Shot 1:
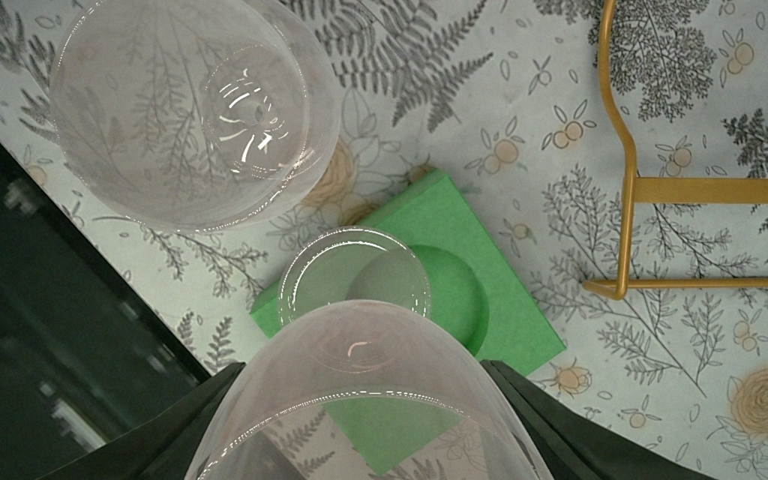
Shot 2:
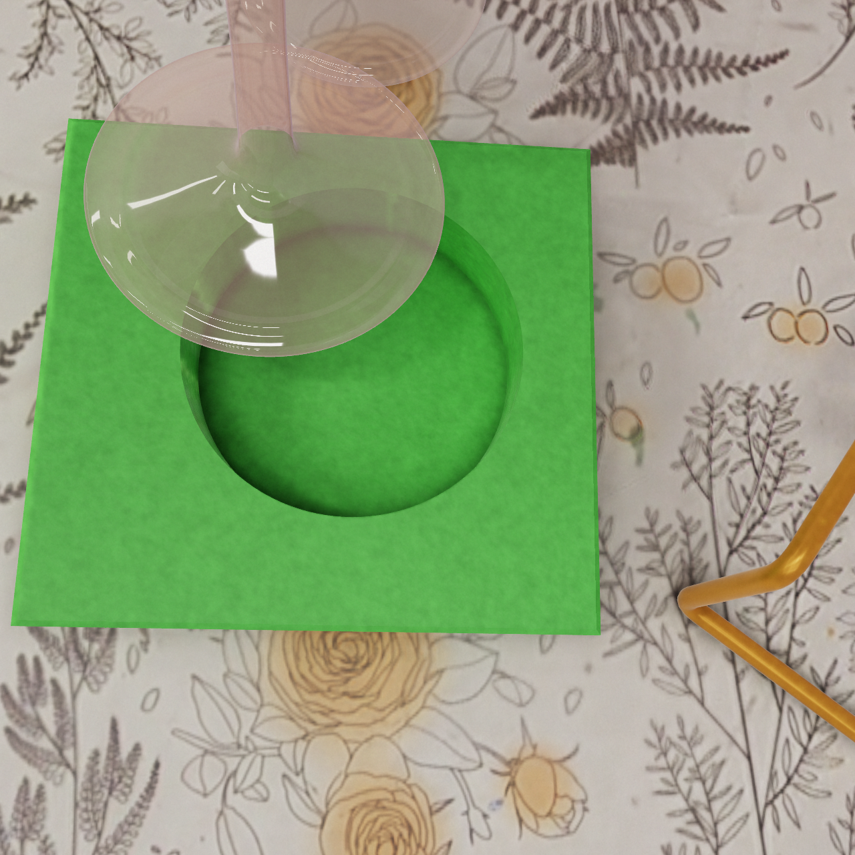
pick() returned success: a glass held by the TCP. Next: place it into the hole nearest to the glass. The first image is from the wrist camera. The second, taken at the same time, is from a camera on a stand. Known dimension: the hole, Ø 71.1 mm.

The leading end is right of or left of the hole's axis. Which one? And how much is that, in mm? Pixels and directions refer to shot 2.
left, 12.5 mm
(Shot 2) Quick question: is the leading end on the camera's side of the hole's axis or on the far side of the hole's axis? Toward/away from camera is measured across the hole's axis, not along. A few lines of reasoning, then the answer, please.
Shot 2: leading end at (270, 195), hole at (354, 346)
Shot 1: leading end at (354, 302), hole at (416, 317)
Let g be the gap along the axis, d the offset away from shot 2's camera, and s the offset to the right in shot 2
s ≈ -12.5 mm
In shot 2 it looks 29.9 mm out along the axis: 0.29 g + 0.95 d + 0.12 s = 29.9
In shot 1 it looks -16.2 mm out along the axis: 0.32 g - 0.86 d - 0.4 s = -16.2
Solving: g = 12.4 mm, d = 29.3 mm
Answer: far side
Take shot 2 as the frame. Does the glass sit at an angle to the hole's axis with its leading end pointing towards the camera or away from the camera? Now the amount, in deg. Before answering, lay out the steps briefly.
Leading end at (270, 195)
30 mm back along its center line: (262, 94)
If it were straight, that would be at (250, 110)
The difference has a component of 15.1 px away from the camera
At about 5.54 px/mm, that's 15.1 / 5.54 = 2.7 mm
Its back end leans asin(2.7 / 30) = 5° that way, so its leading end points towards the camera
Answer: towards, 5 deg
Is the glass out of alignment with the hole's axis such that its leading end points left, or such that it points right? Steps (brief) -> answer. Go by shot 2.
Leading end at (270, 195)
30 mm back along its center line: (262, 94)
If it were straight, that would be at (250, 110)
The difference has a component of 13.7 px right
At about 6.16 px/mm, that's 13.7 / 6.16 = 2.2 mm
Its back end leans asin(2.2 / 30) = 4° that way, so its leading end points left
Answer: left
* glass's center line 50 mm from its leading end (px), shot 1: (355, 324)
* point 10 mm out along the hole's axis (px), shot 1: (418, 324)
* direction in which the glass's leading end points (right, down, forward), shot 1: [-0.05, -0.07, 1.00]
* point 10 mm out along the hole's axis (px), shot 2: (354, 331)
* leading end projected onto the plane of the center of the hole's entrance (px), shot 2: (276, 222)
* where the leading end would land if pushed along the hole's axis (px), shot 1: (354, 295)
